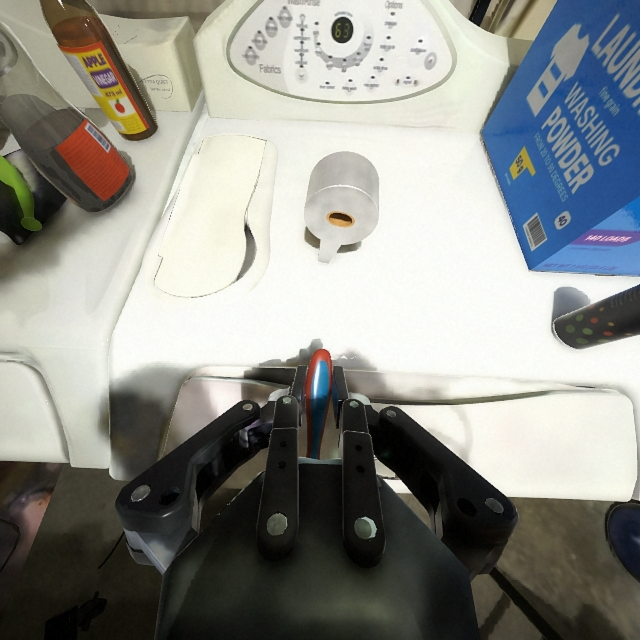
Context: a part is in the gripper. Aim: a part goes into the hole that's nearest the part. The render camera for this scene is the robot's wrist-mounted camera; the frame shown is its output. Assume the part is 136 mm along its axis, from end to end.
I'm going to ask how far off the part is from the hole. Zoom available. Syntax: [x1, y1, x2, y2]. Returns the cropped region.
[150, 120, 540, 510]
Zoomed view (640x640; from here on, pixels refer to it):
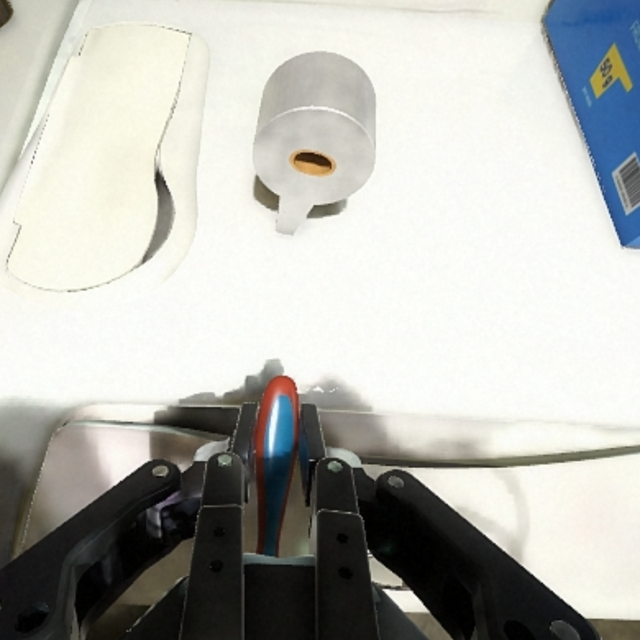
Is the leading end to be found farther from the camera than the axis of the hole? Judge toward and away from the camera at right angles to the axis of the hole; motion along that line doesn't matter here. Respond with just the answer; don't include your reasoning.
no
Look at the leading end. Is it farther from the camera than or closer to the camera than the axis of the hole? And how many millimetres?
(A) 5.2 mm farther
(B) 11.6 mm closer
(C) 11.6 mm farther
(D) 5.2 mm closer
B
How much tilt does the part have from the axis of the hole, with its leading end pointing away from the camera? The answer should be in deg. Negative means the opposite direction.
-17
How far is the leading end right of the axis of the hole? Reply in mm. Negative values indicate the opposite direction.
-4.2
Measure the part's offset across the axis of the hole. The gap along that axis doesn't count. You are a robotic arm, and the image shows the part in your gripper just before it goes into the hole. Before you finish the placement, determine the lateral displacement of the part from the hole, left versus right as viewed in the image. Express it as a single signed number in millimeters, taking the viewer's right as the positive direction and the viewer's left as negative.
-4.2 mm
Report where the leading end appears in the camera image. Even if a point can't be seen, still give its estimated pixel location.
[283, 374]
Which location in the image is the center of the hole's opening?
[312, 163]
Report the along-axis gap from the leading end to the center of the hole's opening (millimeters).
137.7
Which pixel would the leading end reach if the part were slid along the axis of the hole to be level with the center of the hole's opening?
[307, 147]
